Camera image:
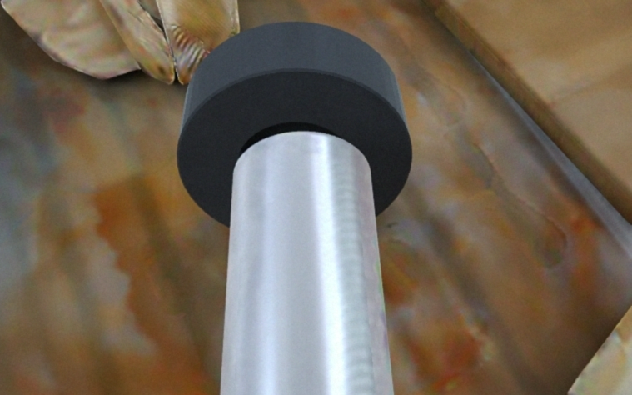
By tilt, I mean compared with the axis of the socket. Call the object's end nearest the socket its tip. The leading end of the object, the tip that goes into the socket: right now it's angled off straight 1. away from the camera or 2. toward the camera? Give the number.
2

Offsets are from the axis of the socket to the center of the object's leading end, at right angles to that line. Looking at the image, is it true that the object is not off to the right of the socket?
No

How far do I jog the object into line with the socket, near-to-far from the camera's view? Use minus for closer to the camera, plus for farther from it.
+27.8 mm

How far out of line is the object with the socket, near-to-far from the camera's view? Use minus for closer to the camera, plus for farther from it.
-27.8 mm
